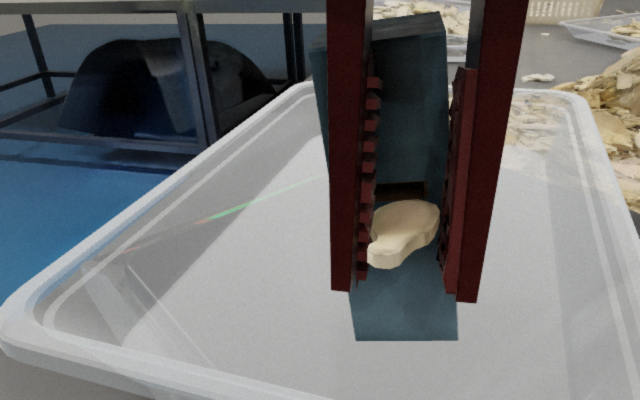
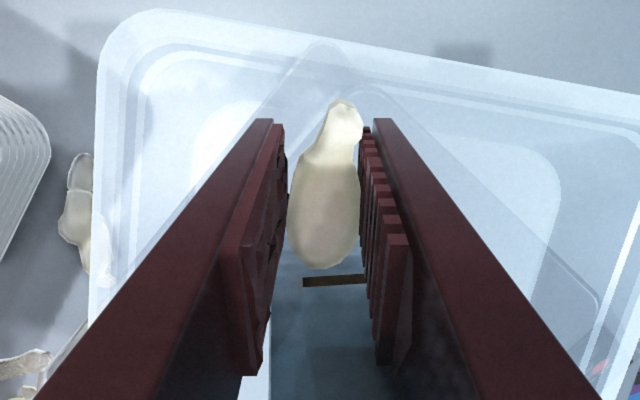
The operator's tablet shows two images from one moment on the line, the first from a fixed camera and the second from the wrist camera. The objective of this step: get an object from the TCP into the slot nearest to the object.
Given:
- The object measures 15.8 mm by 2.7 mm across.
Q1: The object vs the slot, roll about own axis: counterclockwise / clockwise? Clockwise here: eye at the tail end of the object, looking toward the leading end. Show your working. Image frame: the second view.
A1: Across its leading end, its midline runs from (302, 265) to (336, 266)
Matched to the slot, that would run from (301, 265) to (336, 266)
So it's rolled about 2° counterclockwise
Final answer: counterclockwise

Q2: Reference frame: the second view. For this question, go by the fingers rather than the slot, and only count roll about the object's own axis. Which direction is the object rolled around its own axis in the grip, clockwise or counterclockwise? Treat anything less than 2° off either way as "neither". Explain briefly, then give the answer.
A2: Across its leading end, its midline runs from (302, 265) to (336, 266)
Square in the fingers, that would run from (301, 263) to (337, 267)
So it's rolled about 10° counterclockwise
Final answer: counterclockwise

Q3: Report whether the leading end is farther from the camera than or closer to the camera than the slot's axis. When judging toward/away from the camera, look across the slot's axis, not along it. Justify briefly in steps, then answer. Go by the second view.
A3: The second view: leading end at (319, 265), slot at (344, 279)
The first view: leading end at (409, 204), slot at (388, 192)
Let g be the gap along the axis, d the offset away from the second view's camera, and s the offset to the right in the second view
s ≈ -5.3 mm
In the second view it looks 2.8 mm out along the axis: 0.91 g + 0.42 d + 0.02 s = 2.8
In the first view it looks 2.6 mm out along the axis: 0.46 g + 0.89 d + 0.01 s = 2.6
Solving: g = 2.4 mm, d = 1.7 mm
Final answer: farther

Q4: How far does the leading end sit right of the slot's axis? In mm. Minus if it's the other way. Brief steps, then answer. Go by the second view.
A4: Leading end at (319, 265), slot at (344, 279)
Gap along the axis ≈ 2.3 mm
Pushed straight in, it lands at (319, 275)
Its miss has a component of 24.7 px left
Scale that way ≈ 4.66 px/mm
Offset = 24.7 / 4.66 = 5.3 mm
Final answer: -5.3

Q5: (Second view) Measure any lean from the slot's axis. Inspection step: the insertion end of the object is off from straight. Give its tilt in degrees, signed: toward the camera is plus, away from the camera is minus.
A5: -10°

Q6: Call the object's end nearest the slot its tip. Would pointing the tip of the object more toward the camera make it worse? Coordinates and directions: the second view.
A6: No
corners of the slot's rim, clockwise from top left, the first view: (352, 186), (424, 181), (425, 198), (354, 202)
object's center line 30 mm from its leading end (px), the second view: (338, 127)
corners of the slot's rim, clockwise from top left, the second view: (301, 277), (382, 272), (389, 281), (303, 287)
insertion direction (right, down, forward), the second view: [0.01, 0.98, 0.21]
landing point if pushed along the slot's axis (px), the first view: (409, 200)
